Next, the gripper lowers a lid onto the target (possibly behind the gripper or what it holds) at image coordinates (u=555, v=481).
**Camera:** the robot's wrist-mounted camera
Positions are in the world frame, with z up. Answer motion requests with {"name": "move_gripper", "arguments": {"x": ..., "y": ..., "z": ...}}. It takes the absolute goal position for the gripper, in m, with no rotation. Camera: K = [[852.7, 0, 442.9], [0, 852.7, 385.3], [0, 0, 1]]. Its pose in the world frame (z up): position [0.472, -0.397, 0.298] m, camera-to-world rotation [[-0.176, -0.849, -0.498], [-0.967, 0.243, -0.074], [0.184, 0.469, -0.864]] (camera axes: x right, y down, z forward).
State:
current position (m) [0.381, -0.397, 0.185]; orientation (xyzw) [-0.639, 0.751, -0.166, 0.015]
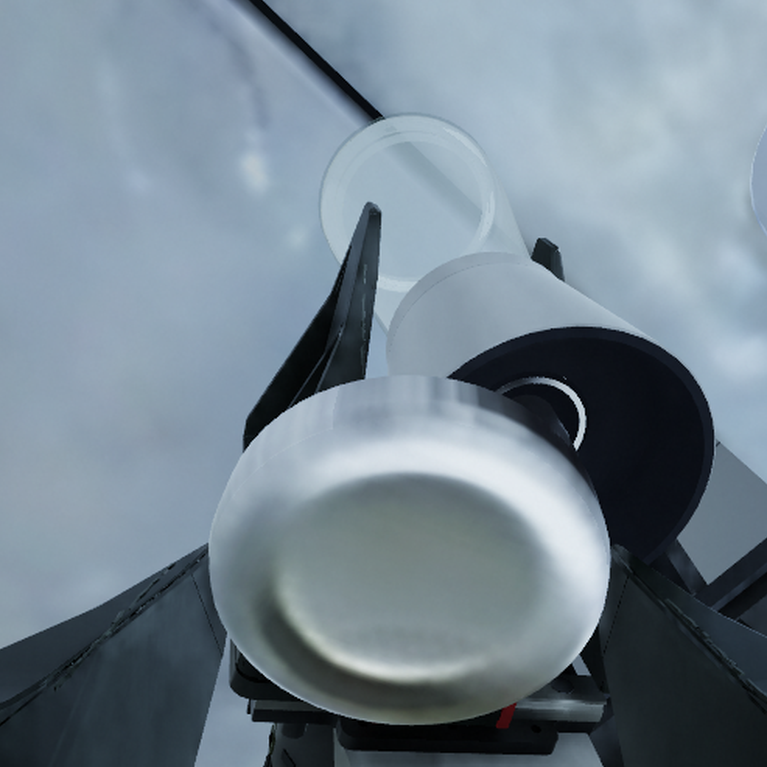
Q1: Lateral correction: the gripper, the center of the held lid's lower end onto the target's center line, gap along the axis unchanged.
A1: {"name": "move_gripper", "arguments": {"x": 0.380, "y": -0.425, "z": 0.185}}
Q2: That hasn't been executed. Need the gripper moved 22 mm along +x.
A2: {"name": "move_gripper", "arguments": {"x": 0.403, "y": -0.397, "z": 0.185}}
